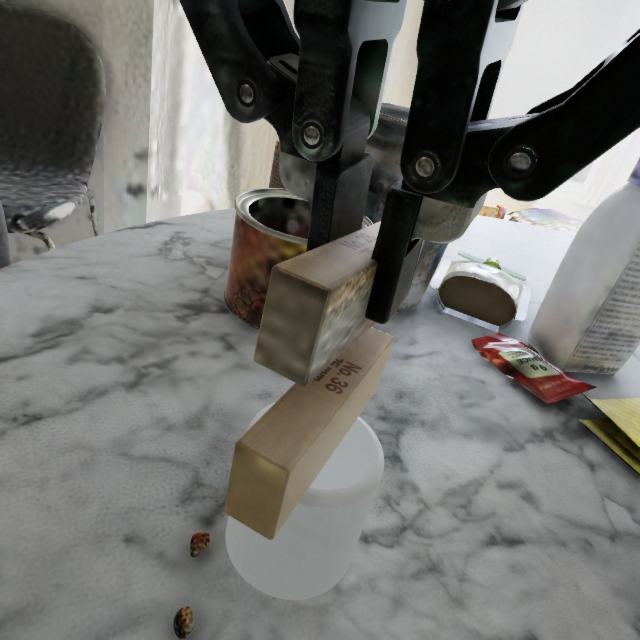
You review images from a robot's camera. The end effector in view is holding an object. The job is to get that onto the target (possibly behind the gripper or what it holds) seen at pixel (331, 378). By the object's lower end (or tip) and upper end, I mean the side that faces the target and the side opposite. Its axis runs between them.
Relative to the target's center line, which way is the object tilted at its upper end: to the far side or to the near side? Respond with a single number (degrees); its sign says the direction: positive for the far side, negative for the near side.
3
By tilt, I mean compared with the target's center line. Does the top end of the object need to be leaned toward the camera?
Yes
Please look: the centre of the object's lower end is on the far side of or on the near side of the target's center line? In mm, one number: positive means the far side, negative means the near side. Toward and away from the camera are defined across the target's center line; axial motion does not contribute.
11
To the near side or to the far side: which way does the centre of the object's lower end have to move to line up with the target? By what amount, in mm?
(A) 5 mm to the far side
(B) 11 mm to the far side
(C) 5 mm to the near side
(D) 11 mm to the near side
D
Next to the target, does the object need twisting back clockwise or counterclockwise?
counterclockwise
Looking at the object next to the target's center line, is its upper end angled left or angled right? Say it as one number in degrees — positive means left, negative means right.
-1
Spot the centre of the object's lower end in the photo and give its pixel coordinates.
(344, 323)
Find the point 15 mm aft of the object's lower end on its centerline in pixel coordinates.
(357, 276)
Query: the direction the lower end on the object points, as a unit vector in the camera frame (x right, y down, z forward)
[-0.23, 0.86, 0.45]
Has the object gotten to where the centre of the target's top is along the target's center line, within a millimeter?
no
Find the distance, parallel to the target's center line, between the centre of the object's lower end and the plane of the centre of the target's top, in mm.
12 mm
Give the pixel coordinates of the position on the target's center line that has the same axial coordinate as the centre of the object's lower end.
(341, 343)
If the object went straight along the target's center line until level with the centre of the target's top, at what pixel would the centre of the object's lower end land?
(334, 356)
